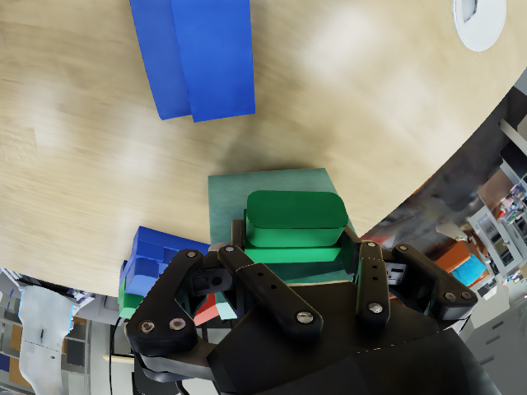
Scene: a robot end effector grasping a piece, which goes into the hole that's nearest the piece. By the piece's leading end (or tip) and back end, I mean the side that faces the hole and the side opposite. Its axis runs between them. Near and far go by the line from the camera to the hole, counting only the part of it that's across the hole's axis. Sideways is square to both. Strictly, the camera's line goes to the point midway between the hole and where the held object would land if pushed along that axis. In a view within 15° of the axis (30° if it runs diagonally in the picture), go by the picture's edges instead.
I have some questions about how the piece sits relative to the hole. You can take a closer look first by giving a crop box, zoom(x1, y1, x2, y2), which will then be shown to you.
zoom(180, 150, 410, 380)
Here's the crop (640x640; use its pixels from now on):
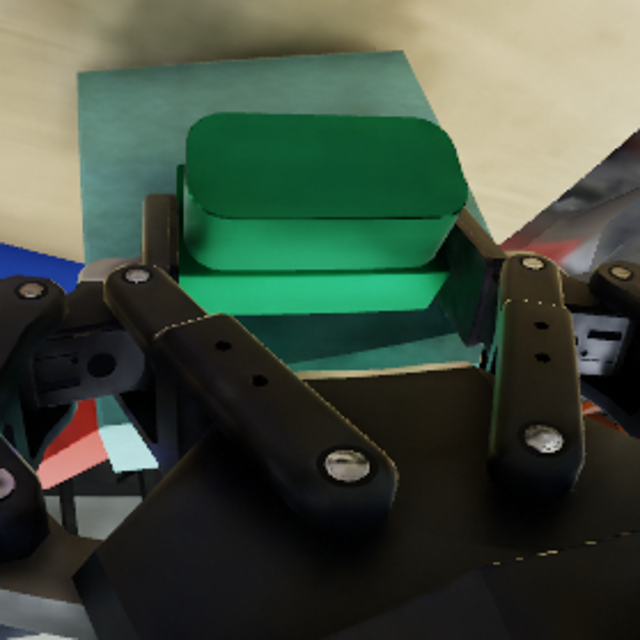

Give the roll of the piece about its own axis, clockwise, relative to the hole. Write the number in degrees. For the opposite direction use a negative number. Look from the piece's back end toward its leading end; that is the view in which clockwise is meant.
8

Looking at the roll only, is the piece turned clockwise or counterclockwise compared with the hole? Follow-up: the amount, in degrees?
clockwise, 8 degrees

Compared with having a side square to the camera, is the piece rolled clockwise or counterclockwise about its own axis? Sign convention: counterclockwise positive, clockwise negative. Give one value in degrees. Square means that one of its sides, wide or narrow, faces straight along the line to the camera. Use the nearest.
21

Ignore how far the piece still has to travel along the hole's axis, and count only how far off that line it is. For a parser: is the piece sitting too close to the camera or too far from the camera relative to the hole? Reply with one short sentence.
It is too far from the camera.

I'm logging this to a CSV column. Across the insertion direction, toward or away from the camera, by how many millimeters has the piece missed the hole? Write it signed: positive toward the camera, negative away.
-1.4

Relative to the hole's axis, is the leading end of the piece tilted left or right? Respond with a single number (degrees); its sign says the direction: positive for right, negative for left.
-1
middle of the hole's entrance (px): [351, 290]
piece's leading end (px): [300, 258]
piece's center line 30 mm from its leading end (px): [322, 189]
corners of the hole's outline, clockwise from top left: [212, 249], [444, 219], [487, 325], [235, 372]
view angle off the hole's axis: 31 degrees
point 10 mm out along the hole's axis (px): [360, 270]
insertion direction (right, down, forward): [-0.07, 0.66, 0.75]
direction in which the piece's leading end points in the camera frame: [-0.08, 0.65, 0.75]
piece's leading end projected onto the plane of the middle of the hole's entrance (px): [298, 265]
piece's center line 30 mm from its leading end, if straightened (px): [320, 188]
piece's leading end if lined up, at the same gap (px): [354, 283]
